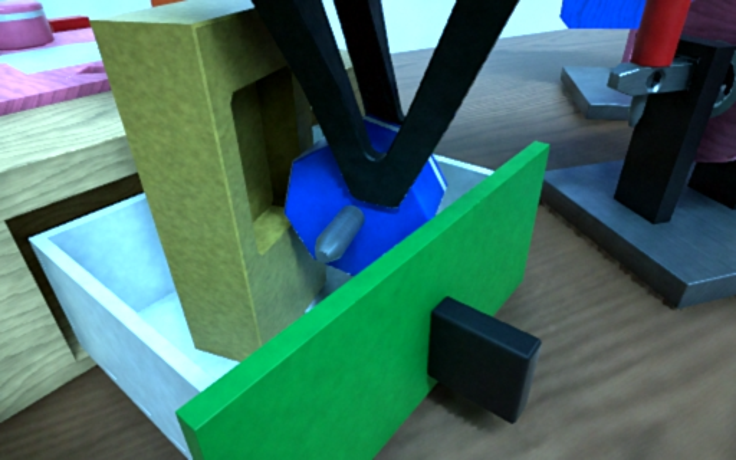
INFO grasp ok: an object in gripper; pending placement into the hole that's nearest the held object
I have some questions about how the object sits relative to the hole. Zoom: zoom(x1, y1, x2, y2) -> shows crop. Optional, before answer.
zoom(130, 60, 450, 380)
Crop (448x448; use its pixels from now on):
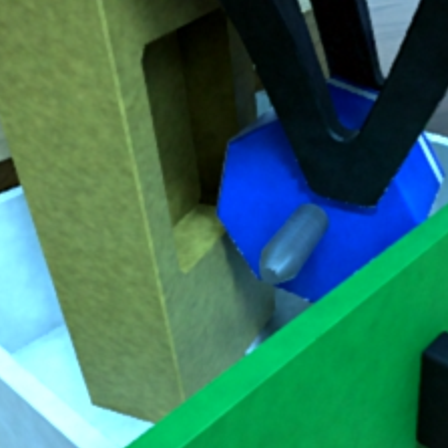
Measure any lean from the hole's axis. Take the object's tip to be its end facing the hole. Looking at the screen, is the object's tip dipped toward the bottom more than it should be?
No
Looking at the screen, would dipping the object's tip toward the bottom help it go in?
Yes
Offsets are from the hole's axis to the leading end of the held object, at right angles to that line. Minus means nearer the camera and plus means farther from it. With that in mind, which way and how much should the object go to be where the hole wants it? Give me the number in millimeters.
-14 mm
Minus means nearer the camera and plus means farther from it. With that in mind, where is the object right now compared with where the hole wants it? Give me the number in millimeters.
+14 mm
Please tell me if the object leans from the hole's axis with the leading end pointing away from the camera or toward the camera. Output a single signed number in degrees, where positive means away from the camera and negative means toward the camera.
-8
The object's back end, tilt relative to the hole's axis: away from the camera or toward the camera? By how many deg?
away, 8 degrees
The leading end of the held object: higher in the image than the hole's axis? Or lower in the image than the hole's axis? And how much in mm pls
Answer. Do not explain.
lower, 2 mm
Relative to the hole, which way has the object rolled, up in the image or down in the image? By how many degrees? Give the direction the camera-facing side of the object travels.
up, 3 degrees
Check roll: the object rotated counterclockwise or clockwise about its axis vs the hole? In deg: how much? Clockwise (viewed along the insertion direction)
clockwise, 3 degrees
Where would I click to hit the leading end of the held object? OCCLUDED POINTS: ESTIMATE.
(244, 158)
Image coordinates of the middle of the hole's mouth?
(203, 142)
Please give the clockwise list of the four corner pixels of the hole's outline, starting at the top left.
(138, 47), (224, 4), (247, 208), (181, 278)
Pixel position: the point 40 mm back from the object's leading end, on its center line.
(405, 223)
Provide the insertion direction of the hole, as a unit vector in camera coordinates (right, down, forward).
[-0.94, -0.17, 0.30]
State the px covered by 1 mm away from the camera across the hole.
2.4
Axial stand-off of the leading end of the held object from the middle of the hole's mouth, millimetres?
3 mm
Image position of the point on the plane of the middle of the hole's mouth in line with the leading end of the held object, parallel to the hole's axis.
(231, 156)
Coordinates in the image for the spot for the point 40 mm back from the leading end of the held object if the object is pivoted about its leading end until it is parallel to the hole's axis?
(412, 183)
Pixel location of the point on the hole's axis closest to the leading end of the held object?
(216, 144)
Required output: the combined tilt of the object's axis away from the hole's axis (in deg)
15 degrees
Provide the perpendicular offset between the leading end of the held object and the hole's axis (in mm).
14 mm
